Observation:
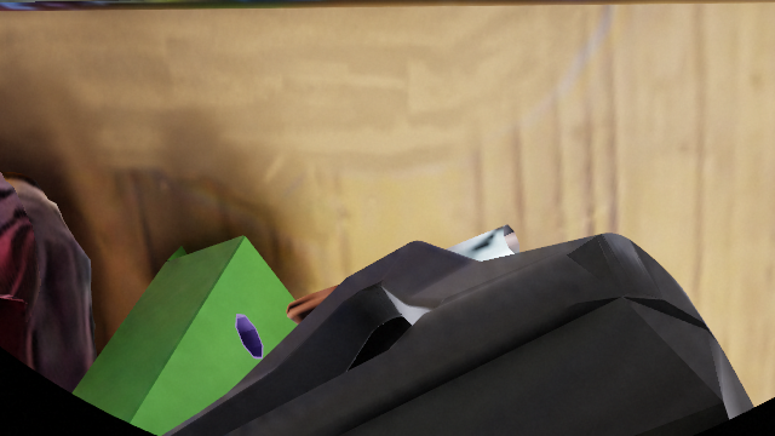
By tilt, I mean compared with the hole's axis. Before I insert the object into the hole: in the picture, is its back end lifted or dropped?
Lifted
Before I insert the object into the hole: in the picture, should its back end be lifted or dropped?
Dropped
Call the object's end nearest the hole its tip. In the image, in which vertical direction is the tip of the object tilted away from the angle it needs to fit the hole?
Down
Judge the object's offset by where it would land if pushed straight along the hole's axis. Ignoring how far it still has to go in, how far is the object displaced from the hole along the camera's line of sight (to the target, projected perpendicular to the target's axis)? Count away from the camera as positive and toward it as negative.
-7.9 mm
